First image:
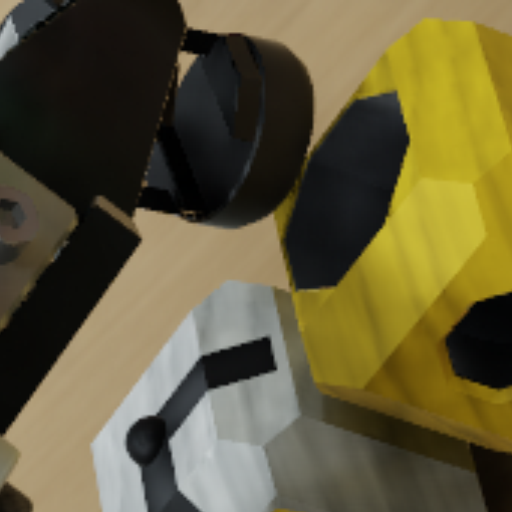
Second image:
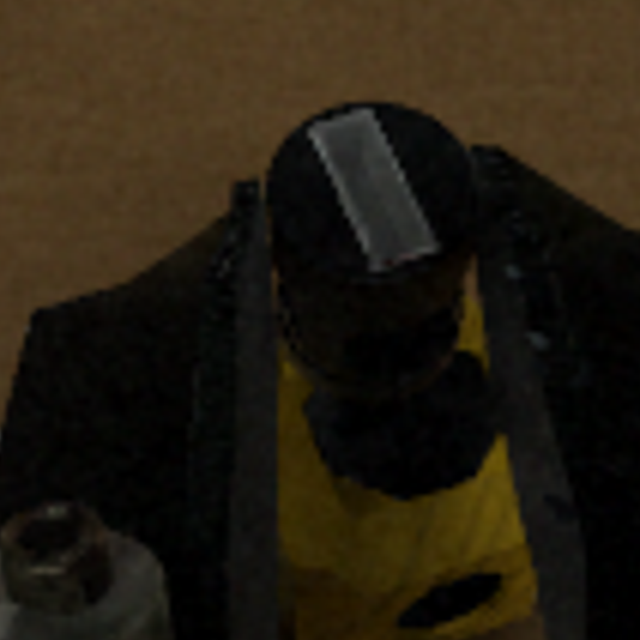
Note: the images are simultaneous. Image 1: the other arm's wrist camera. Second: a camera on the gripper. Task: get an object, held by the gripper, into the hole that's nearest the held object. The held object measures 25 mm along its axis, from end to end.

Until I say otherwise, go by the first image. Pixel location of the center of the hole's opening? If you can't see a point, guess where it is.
(343, 190)
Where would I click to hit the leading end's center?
(268, 138)
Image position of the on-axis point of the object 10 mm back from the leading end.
(169, 120)
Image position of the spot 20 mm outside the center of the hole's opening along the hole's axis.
(144, 122)
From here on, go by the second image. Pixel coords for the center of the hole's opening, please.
(405, 410)
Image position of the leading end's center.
(369, 328)
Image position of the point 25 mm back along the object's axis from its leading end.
(372, 188)
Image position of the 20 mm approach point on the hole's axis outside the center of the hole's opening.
(415, 284)
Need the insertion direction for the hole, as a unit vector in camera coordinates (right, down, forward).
[0.04, 0.63, 0.78]
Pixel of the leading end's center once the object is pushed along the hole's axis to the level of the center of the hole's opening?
(367, 362)
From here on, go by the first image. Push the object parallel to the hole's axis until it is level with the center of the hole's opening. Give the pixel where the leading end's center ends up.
(324, 158)
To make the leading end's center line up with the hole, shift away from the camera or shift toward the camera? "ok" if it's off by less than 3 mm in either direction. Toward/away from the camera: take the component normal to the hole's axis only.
Toward
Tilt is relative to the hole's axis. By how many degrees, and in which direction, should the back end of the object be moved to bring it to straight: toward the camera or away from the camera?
5°, away from the camera
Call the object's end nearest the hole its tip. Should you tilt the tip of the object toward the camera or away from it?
toward
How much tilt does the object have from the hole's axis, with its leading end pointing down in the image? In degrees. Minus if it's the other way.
-7
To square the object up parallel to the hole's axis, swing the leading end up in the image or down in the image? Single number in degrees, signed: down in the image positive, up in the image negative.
7
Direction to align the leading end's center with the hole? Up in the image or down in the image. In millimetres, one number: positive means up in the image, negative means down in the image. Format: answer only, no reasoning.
-2
